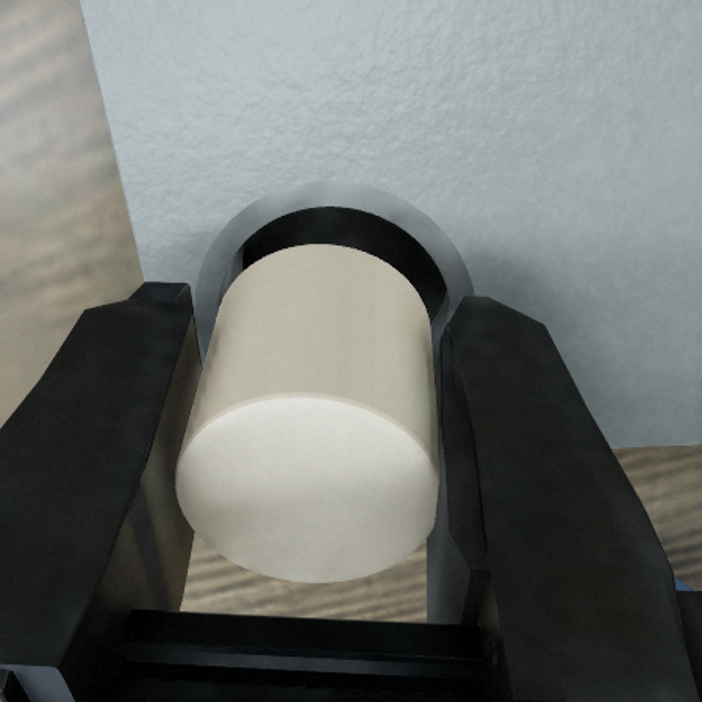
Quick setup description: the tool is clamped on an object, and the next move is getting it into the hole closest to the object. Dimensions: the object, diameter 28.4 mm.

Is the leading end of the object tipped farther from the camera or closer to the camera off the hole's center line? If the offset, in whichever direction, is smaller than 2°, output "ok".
Closer
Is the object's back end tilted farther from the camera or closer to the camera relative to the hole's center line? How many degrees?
Farther, 9°
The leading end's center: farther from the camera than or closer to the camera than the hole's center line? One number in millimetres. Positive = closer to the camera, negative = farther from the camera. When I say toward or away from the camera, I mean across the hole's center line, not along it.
-0.3
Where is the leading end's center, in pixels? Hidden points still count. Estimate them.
(323, 335)
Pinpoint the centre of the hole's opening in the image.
(332, 320)
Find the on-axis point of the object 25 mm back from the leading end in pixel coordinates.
(310, 467)
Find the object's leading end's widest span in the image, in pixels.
214 px
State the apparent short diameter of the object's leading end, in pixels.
173 px
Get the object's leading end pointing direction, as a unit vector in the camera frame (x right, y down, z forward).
[0.08, -0.62, 0.78]
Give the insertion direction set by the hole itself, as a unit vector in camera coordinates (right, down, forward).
[0.13, -0.47, 0.87]
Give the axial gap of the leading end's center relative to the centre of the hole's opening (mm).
4.7 mm
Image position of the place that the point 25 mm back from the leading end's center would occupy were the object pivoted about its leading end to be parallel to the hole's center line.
(297, 436)
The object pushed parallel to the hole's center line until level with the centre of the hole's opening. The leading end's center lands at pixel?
(326, 321)
